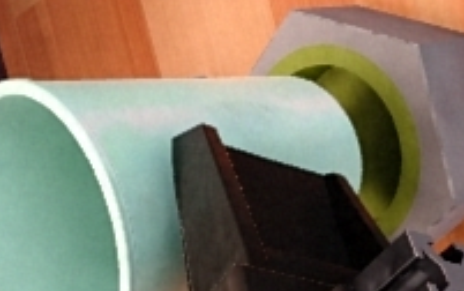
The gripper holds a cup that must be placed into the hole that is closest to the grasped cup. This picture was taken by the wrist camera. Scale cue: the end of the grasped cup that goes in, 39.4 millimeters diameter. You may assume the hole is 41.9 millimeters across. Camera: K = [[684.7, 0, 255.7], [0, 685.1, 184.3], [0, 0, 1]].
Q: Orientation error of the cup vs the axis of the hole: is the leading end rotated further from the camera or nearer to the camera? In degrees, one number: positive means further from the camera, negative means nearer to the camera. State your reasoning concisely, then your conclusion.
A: If it were straight, the cup would be seen about 41° from end-on
It's seen about 40° from end-on
Its rear end leans 41 - 40 = 1° nearer to the camera, so its leading end points further from the camera
So: 1
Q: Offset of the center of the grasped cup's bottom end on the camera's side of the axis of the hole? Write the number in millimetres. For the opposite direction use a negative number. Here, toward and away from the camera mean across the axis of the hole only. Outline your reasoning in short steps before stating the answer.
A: Leading end at (295, 158), hole at (326, 151)
Gap along the axis ≈ 14.2 mm
Pushed straight in, it lands at (333, 147)
Its miss has a component of 7.9 px nearer to the camera
Scale that way ≈ 3.26 px/mm
Offset = 7.9 / 3.26 = 2.4 mm
So: 2.4
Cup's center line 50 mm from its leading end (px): (116, 209)
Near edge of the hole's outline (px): (397, 130)
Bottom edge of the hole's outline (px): (350, 233)
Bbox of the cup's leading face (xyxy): [236, 76, 364, 237]
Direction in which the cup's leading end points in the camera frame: [0.67, -0.20, 0.72]
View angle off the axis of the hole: 39 degrees
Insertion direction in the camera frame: [0.67, -0.22, 0.71]
